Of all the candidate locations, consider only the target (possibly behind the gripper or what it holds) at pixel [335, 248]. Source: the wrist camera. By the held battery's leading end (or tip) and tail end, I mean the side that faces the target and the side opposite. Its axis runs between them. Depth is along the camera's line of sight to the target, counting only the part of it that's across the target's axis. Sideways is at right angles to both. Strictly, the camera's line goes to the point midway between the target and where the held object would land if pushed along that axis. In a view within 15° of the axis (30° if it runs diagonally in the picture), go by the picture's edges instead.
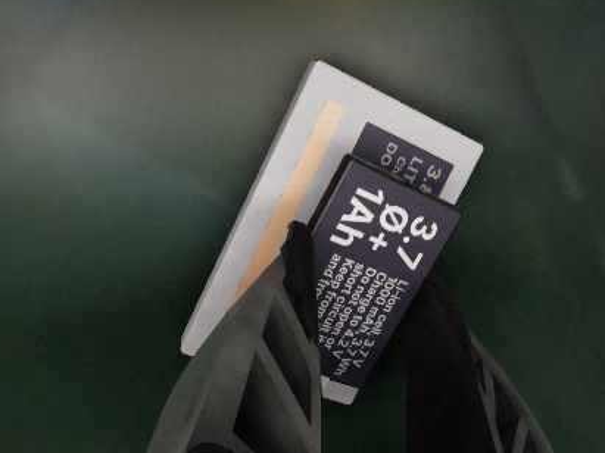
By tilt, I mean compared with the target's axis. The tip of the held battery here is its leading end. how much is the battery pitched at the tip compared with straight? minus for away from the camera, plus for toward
+7°
